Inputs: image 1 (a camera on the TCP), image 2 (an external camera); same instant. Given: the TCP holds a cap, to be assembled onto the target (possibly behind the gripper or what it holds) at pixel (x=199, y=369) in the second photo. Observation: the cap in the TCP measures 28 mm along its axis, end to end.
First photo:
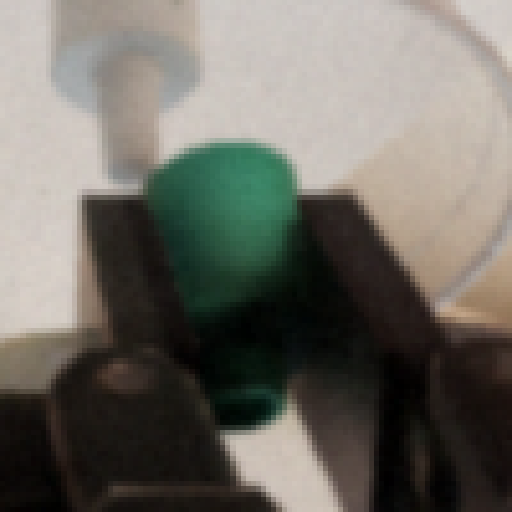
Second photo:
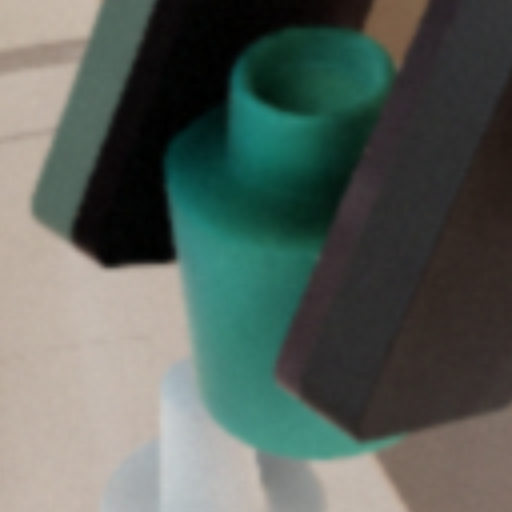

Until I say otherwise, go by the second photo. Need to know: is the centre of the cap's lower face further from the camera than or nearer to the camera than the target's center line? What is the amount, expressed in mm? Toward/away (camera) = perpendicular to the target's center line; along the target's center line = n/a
Nearer, 3.4 mm

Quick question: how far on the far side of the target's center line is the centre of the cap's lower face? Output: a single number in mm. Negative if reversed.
-3.4
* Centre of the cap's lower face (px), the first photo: (216, 186)
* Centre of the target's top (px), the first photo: (132, 182)
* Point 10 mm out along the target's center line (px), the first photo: (136, 257)
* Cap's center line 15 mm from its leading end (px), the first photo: (226, 303)
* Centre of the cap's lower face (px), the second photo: (323, 372)
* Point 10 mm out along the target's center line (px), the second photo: (192, 272)
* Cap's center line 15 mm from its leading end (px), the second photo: (318, 217)
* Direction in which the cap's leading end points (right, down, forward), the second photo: [0.14, 0.76, 0.64]
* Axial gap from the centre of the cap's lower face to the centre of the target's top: 2.9 mm
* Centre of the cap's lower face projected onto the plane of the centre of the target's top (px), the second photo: (324, 400)
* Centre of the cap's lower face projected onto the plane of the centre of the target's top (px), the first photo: (214, 164)

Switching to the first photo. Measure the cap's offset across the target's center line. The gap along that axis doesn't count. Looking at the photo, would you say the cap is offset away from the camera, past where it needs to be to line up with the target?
No

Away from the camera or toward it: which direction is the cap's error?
Toward the camera.
